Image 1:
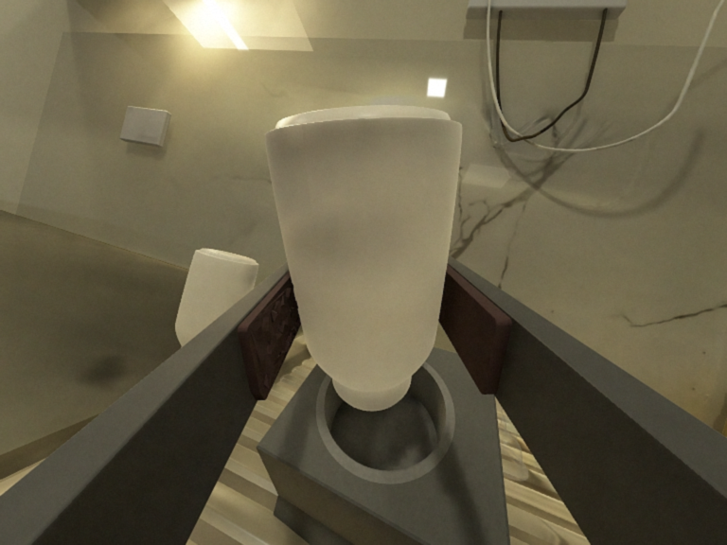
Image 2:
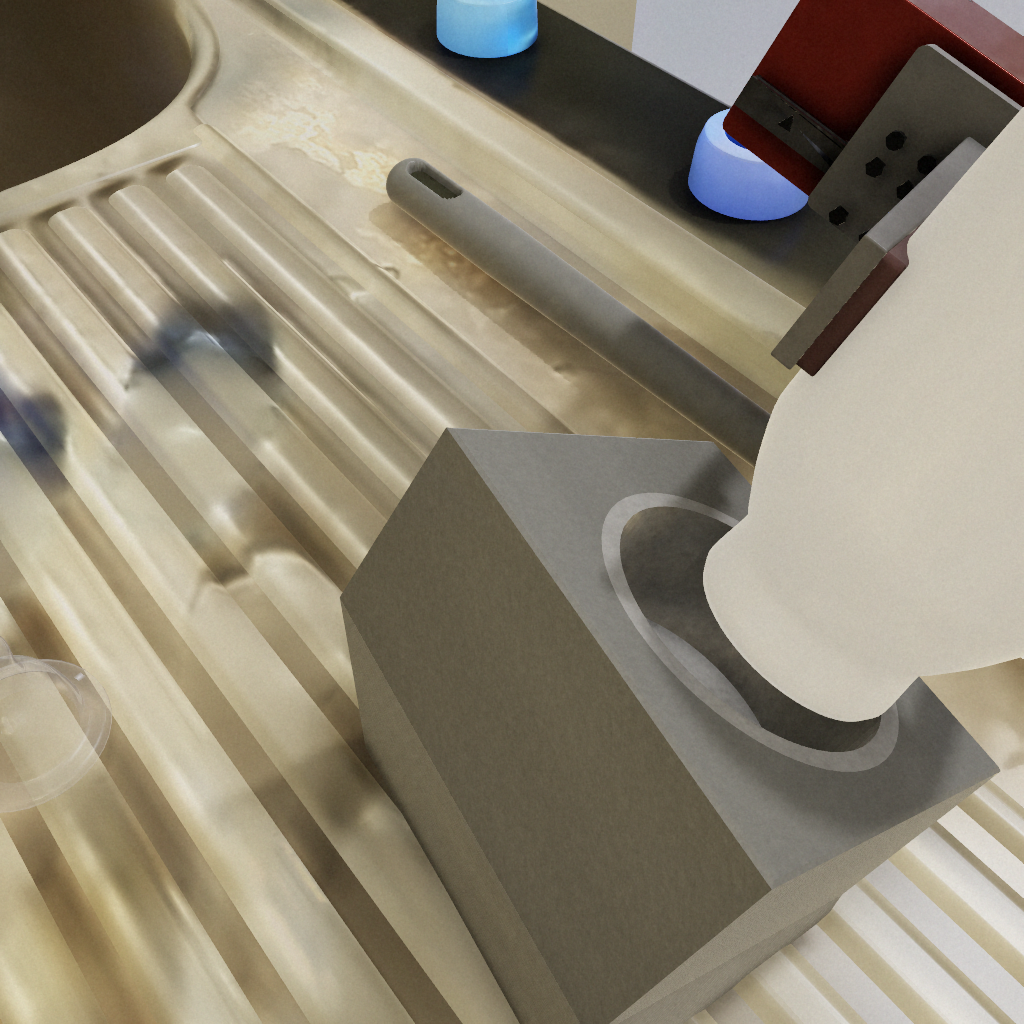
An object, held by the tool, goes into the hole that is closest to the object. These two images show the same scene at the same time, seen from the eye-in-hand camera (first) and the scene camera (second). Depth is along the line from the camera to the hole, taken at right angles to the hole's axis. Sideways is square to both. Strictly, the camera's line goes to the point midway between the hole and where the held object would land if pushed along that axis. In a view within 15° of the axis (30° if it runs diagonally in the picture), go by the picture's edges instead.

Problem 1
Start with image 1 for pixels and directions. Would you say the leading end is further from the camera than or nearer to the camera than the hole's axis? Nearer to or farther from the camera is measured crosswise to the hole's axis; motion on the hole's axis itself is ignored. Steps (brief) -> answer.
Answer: Image 1: leading end at (371, 374), hole at (383, 397)
Image 2: leading end at (791, 631), hole at (752, 618)
Let g be the gap along the axis, d the offset away from image 1's camera, and s the offset to the right in image 1
s ≈ -5.7 mm
In image 1 it looks 9.2 mm out along the axis: 0.55 g + 0.83 d + 0.04 s = 9.2
In image 2 it looks 2.7 mm out along the axis: 0.89 g - 0.45 d = 2.7
Solving: g = 6.6 mm, d = 7.0 mm
=> Further

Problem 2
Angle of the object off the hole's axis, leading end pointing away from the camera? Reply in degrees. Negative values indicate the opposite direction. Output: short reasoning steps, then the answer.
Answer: If it were straight, the object would be seen about 38° from end-on
It's seen about 39° from end-on
Its tail end leans 39 - 38 = 1° further from the camera, so its leading end points nearer to the camera
=> -1

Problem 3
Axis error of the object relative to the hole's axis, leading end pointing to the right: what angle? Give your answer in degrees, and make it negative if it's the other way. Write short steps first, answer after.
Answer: Leading end at (371, 374)
50 mm back along its center line: (367, 282)
If it were straight, that would be at (370, 283)
The difference has a component of 2.5 px to the left
At about 2.66 px/mm, that's 2.5 / 2.66 = 0.9 mm
Its tail end leans asin(0.9 / 50) = 1° that way, so its leading end points to the right
=> +1
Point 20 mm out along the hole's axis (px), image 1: (384, 367)
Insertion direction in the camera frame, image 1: [0.03, 0.89, 0.46]
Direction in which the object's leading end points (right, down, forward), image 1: [0.04, 0.89, 0.45]
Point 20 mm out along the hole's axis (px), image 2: (828, 538)
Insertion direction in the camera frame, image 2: [-0.50, 0.70, 0.51]
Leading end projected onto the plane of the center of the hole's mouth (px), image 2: (766, 656)
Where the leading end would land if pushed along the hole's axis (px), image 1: (371, 383)

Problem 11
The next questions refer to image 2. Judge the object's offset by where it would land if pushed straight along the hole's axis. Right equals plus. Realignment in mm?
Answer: -5.9 mm

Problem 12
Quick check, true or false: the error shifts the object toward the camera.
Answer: True
